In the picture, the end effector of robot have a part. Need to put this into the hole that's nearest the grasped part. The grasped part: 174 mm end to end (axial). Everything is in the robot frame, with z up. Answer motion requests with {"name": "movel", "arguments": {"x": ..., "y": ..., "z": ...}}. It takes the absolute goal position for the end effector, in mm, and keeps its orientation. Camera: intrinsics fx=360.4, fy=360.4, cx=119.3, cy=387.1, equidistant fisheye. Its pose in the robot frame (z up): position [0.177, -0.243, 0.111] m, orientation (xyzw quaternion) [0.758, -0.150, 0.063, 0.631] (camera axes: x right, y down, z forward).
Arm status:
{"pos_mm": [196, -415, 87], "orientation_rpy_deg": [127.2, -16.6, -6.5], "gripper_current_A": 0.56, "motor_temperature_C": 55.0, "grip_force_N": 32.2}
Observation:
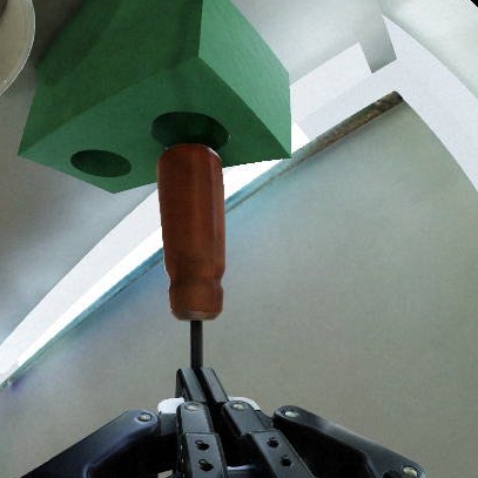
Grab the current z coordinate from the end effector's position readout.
87

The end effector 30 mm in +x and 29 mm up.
{"name": "movel", "arguments": {"x": 226, "y": -415, "z": 116}}
